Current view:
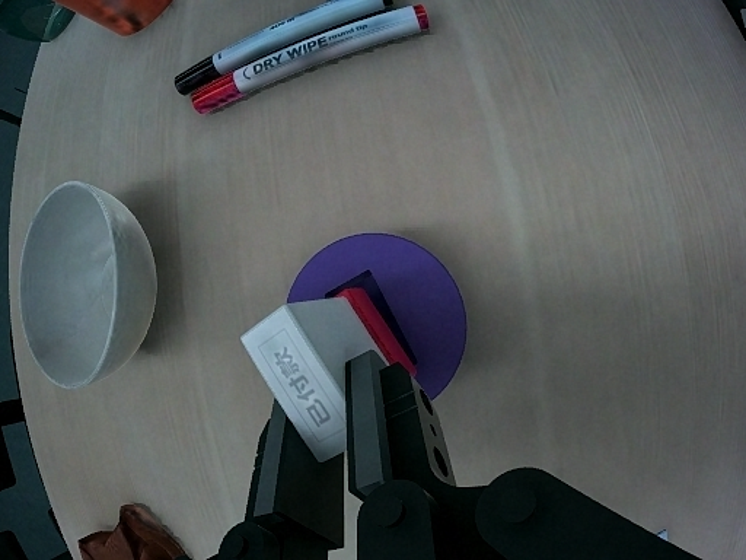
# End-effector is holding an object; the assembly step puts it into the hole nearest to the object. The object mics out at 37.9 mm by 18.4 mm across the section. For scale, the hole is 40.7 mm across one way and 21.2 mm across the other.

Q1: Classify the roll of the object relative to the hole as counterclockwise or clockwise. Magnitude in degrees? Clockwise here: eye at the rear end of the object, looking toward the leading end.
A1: 6° counterclockwise
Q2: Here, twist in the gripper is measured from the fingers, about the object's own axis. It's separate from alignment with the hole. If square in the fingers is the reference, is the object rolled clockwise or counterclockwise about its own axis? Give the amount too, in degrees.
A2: 6° counterclockwise
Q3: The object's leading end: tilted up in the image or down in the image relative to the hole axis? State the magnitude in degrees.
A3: 2° up
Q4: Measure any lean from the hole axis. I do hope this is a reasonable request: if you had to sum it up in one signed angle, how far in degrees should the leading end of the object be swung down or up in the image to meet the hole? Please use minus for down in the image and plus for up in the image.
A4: -2°
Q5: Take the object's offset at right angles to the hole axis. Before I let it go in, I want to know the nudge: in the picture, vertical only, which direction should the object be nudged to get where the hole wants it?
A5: Up
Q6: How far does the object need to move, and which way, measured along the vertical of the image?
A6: 4.9 mm toward the top
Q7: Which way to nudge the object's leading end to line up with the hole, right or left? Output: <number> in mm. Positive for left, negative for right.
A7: 0.8
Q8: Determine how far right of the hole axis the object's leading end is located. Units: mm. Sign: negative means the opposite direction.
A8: 0.8
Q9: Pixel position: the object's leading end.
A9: [370, 342]
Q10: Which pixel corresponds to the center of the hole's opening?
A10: [369, 328]
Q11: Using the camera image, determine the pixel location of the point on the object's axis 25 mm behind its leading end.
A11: [352, 353]
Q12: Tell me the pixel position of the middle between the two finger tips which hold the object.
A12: [344, 413]
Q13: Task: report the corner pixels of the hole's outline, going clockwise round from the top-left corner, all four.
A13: [323, 294], [369, 268], [418, 363], [370, 386]
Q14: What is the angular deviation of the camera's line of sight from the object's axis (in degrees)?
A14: 16
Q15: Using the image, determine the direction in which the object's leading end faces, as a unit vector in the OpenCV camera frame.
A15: [0.22, 0.00, 0.98]
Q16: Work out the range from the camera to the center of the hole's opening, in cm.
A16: 14.9 cm
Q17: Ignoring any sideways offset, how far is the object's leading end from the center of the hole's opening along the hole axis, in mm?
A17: Unclear when looking along the axis: probably 0 to 11 mm. A look from the side would help.
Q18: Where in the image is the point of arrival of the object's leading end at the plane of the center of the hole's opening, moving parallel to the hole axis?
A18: [372, 341]
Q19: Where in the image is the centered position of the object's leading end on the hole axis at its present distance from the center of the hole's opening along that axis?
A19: [368, 329]
